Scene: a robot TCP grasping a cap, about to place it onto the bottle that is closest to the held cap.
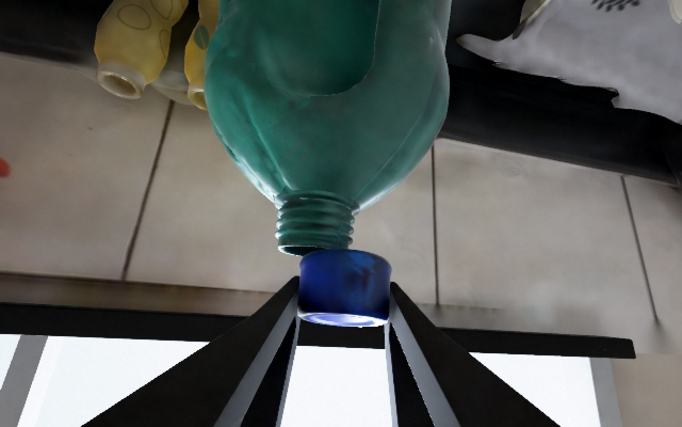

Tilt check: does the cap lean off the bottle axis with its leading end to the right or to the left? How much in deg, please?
0 degrees

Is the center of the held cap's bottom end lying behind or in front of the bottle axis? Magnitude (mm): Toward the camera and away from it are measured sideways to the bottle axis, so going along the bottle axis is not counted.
Unclear from this view: probably between 4 mm in front and 7 mm behind. A closer look or another angle would help.

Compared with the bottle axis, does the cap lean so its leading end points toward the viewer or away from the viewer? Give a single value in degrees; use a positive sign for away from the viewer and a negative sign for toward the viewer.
10

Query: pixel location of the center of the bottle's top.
(312, 252)

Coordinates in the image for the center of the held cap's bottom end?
(345, 264)

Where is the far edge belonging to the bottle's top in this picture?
(314, 257)

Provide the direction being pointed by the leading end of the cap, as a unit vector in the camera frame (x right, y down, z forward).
[0.06, -0.88, 0.46]

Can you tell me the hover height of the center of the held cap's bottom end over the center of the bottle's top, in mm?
4

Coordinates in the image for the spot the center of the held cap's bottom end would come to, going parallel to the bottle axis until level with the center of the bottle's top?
(346, 254)

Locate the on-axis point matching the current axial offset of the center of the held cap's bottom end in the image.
(311, 262)
